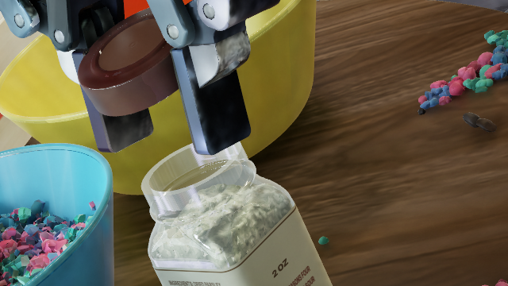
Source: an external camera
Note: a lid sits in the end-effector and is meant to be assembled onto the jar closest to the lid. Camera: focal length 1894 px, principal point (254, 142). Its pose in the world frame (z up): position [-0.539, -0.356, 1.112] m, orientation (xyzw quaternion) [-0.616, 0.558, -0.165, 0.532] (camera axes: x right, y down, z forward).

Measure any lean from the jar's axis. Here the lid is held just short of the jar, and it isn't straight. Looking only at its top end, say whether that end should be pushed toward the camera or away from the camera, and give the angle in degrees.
Away from the camera, 7.1°
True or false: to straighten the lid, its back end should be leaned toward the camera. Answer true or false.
false
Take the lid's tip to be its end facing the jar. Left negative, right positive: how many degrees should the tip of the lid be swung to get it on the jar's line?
-7.1°
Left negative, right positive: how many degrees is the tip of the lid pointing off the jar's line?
7.1°
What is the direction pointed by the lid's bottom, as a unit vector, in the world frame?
[0.17, -0.04, -0.98]
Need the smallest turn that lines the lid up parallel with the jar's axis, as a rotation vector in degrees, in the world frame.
[2, 10, 0]
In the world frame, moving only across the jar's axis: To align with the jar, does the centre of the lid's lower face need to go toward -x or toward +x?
-x
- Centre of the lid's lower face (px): (151, 72)
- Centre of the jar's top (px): (191, 165)
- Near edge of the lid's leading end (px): (165, 99)
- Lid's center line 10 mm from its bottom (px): (136, 50)
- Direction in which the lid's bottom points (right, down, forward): [0.47, 0.73, 0.49]
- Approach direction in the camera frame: [0.39, 0.84, 0.38]
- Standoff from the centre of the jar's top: 36 mm
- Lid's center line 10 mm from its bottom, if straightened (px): (139, 47)
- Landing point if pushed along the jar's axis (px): (194, 161)
